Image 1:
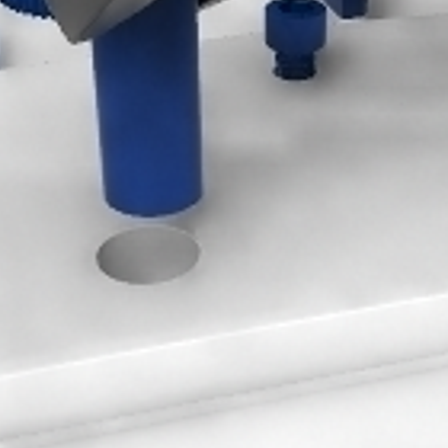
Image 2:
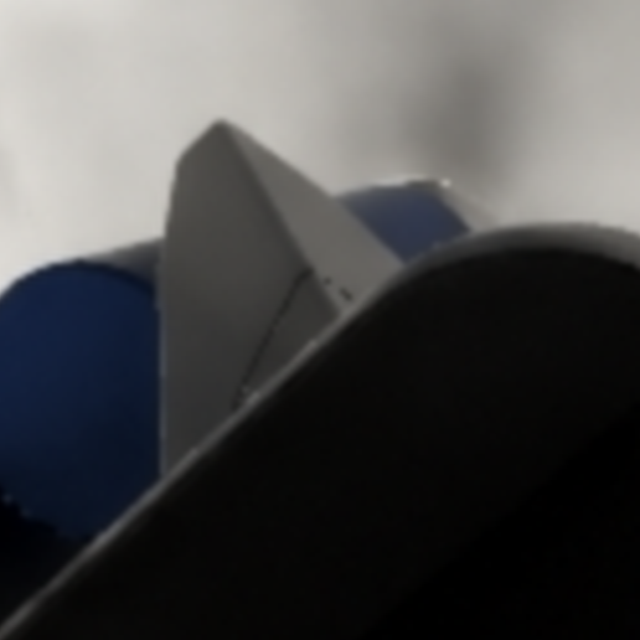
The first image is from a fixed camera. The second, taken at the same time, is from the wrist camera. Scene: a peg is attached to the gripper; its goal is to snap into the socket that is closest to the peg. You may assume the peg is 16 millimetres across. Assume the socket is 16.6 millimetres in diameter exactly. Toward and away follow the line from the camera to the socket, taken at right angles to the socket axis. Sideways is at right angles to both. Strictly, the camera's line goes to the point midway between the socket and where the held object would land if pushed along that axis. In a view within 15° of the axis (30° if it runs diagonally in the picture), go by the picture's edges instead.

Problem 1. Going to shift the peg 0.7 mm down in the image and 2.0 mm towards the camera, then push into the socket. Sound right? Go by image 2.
No. That move goes the wrong way. Swing the peg's tail end 4° down in the image, pivoting on its leading end. Shift the peg 0.7 mm down in the image and 2.0 mm away from the camera. Then guide it straight in.
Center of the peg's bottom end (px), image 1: (154, 195)
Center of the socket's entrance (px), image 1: (148, 253)
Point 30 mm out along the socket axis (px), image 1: (136, 88)
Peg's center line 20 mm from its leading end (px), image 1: (146, 78)
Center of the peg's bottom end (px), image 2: (392, 291)
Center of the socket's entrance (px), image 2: (421, 285)
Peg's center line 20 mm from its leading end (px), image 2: (287, 329)
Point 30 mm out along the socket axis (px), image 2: (272, 372)
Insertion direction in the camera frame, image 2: [0.35, -0.18, 0.92]
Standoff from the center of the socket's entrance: 10.2 mm
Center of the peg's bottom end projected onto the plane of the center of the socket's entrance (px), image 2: (437, 265)
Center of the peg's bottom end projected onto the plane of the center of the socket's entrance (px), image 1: (157, 247)
